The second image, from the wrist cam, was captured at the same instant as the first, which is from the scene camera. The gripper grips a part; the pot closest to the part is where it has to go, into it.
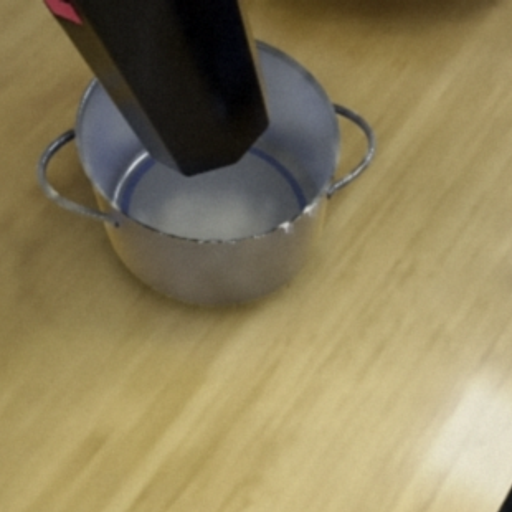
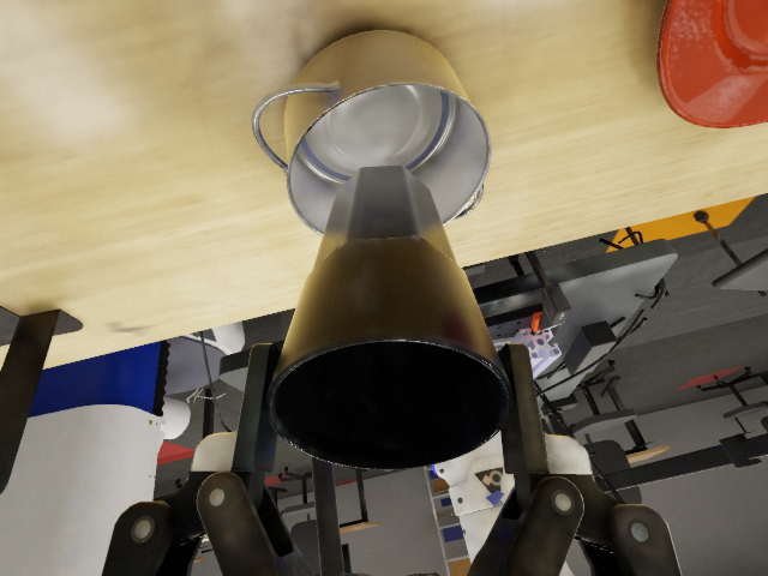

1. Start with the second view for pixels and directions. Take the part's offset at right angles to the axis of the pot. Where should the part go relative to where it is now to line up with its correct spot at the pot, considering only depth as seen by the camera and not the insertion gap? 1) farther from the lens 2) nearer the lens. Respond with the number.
2
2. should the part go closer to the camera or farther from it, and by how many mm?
closer to the camera, 5 mm
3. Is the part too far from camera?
Yes
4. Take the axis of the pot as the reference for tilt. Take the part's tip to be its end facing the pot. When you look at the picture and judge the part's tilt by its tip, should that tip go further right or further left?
The tip should go further left.
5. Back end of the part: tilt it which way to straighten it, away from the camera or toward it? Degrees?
Away from the camera, 18°
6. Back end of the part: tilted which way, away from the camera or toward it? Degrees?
Toward the camera, 18°
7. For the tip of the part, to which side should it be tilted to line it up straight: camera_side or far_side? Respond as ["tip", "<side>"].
["tip", "camera_side"]
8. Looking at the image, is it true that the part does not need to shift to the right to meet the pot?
No
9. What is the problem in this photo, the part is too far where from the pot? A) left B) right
A
